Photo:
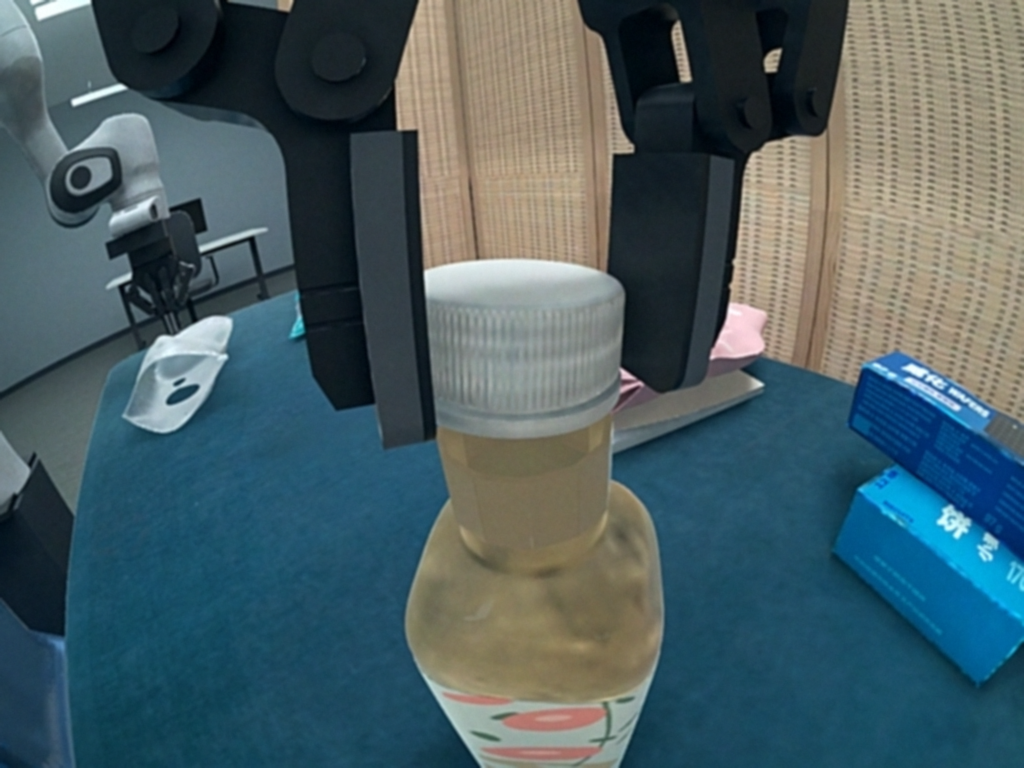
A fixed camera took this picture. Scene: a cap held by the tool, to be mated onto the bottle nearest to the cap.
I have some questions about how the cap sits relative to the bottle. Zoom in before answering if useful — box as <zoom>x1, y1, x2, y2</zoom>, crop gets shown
<zoom>380, 220, 730, 570</zoom>
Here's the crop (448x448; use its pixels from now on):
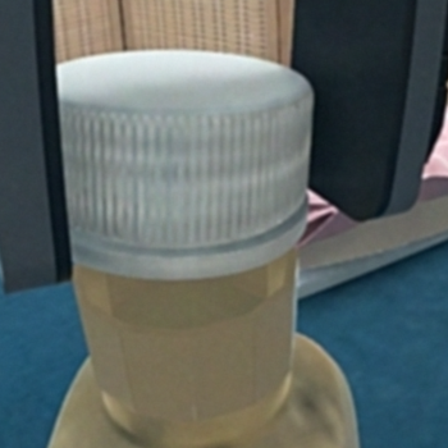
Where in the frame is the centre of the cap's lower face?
(170, 206)
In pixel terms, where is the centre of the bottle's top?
(184, 262)
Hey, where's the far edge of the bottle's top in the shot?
(177, 208)
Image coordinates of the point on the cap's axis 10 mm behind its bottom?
(170, 137)
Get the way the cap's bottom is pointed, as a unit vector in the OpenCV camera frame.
[0.00, 0.90, 0.44]
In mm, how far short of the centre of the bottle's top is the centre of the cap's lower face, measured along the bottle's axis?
7.5 mm
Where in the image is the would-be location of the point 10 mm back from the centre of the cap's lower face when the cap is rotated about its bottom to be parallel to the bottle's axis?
(163, 139)
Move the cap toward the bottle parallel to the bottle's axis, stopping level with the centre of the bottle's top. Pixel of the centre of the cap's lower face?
(175, 251)
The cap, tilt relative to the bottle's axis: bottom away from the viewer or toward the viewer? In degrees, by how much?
Toward, 1.9 deg
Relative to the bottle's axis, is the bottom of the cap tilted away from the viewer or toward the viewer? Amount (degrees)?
Toward, 1.9 deg
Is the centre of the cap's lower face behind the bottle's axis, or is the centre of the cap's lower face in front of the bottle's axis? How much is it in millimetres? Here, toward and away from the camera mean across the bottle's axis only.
Behind, 2.9 mm
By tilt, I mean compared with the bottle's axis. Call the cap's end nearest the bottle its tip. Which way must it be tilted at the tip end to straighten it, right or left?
right
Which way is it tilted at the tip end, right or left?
left
